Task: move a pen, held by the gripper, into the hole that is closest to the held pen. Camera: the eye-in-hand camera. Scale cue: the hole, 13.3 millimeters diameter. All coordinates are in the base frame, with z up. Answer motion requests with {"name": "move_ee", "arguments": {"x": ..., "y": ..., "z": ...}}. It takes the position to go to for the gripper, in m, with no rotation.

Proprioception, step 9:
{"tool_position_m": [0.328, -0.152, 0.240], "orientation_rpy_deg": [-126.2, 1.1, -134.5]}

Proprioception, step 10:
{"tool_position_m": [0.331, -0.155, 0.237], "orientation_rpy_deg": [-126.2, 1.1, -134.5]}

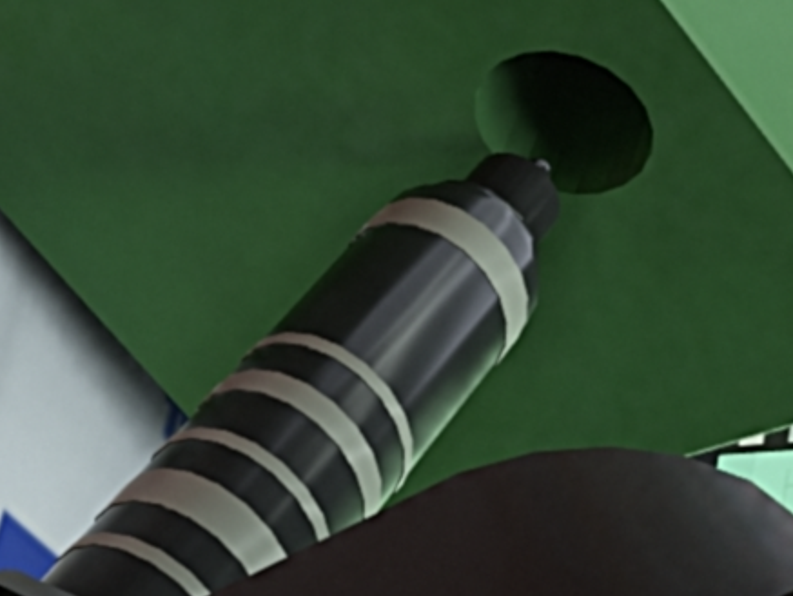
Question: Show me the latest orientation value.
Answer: [-126.2, 1.1, -134.5]

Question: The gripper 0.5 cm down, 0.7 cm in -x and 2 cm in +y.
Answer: {"name": "move_ee", "arguments": {"x": 0.324, "y": -0.135, "z": 0.232}}

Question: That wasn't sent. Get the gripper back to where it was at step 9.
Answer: {"name": "move_ee", "arguments": {"x": 0.328, "y": -0.152, "z": 0.240}}
